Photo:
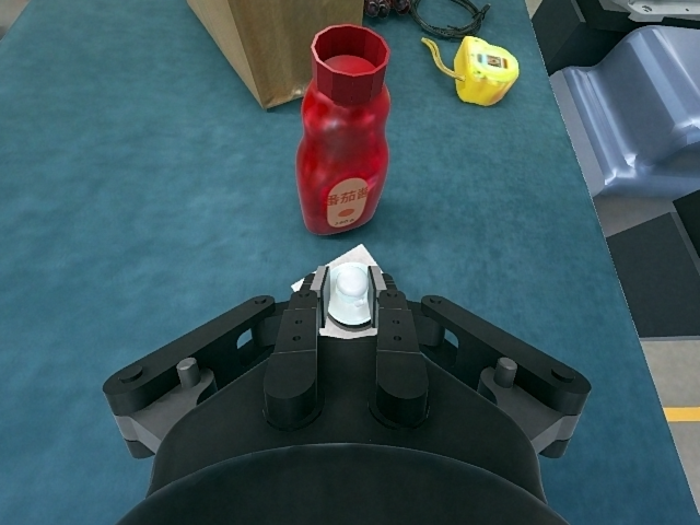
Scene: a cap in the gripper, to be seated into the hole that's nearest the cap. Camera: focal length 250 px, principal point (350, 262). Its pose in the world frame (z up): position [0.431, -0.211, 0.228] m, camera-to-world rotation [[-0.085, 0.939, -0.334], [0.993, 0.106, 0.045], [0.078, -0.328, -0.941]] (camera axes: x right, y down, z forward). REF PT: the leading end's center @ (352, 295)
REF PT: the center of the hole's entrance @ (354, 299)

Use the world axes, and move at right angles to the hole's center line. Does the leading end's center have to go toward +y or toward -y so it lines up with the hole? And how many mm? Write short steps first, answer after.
Move to the right ≈ 2.3 mm, along [-0.09, 1.00, 0.00]
Move toward the bottom of the picture ≈ 0.6 mm, along [1.00, 0.09, 0.00]
y: 2.3 × 1.0 + 0.6 × 0.09 = 2.4 mm
Final answer: +y, 2.4 mm
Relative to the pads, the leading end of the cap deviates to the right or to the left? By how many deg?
Right, 1°
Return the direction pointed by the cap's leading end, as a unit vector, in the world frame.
[0.05, 0.11, -0.99]
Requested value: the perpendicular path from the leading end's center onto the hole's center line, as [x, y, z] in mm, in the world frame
[0.4, 2.3, 0.0]
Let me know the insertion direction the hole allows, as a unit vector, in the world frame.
[0.00, 0.00, -1.00]
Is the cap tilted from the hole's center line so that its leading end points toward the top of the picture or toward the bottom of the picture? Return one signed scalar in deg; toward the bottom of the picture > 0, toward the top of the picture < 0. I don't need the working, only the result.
3
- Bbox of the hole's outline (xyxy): [326, 272, 382, 328]
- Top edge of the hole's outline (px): (354, 272)
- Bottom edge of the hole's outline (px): (354, 328)
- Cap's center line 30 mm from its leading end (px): (352, 283)
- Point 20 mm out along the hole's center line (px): (357, 294)
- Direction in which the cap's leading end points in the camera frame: [0.03, 0.38, 0.92]
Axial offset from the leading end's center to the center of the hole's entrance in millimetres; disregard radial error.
Can't tell exactly from nearly end-on: roughly 8 to 28 mm. A side view would settle it.
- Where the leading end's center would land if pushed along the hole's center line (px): (351, 298)
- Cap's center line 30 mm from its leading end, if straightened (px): (357, 285)
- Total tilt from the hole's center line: 7°
